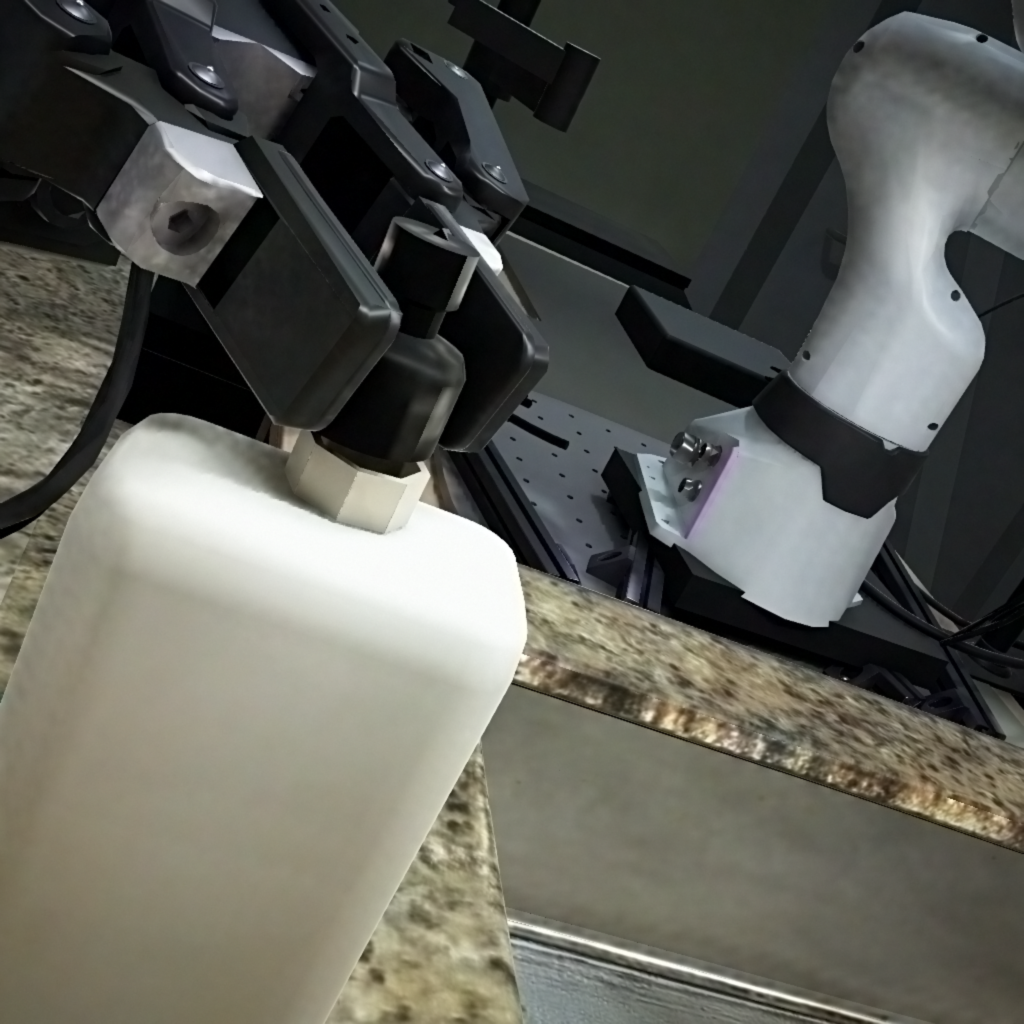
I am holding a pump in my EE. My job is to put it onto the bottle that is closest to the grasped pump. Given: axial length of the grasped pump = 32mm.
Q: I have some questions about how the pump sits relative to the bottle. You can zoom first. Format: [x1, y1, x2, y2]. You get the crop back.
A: [180, 170, 550, 540]
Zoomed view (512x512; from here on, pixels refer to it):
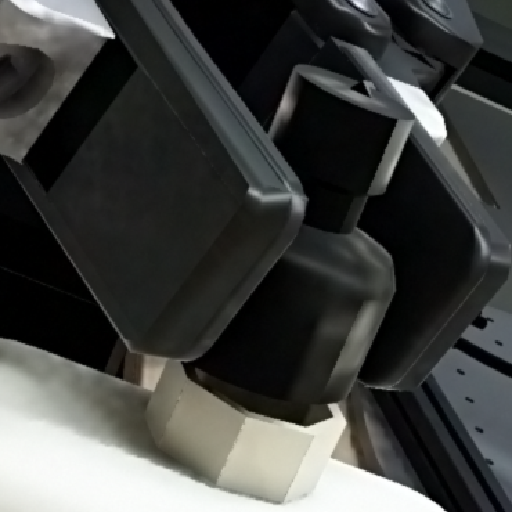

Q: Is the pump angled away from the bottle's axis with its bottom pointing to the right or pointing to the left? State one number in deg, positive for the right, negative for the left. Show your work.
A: Bottom at [246, 355]
30 mm back along its center line: [356, 95]
If it were straight, that would be at [362, 99]
The difference has a component of 7.3 px to the left
At about 10.08 px/mm, that's 7.3 / 10.08 = 0.7 mm
Its back end leans asin(0.7 / 30) = 1° that way, so its bottom points to the right
=> 1

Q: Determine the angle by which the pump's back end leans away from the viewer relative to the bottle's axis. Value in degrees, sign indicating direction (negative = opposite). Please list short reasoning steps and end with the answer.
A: Bottom at [246, 355]
30 mm back along its center line: [356, 95]
If it were straight, that would be at [362, 99]
The difference has a component of 1.0 px away from the viewer
At about 2.02 px/mm, that's 1.0 / 2.02 = 0.5 mm
Its back end leans asin(0.5 / 30) = 1° that way, so its bottom points toward the viewer
=> 1

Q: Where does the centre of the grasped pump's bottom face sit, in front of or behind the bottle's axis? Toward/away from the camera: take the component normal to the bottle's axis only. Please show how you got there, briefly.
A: Bottom at [246, 355], bottle at [261, 384]
Gap along the axis ≈ 1.8 mm
Pushed straight on, it lands at [240, 369]
Its miss has a component of 4.4 px away from the viewer
Scale that way ≈ 3.38 px/mm
Offset = 4.4 / 3.38 = 1.3 mm
=> behind

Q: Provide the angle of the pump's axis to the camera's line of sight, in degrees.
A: 70°

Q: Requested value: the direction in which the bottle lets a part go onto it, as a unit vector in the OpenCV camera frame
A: [-0.43, 0.83, 0.36]

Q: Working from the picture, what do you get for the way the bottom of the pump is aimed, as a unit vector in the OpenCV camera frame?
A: [-0.41, 0.85, 0.35]

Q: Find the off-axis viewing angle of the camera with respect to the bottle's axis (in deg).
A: 69°
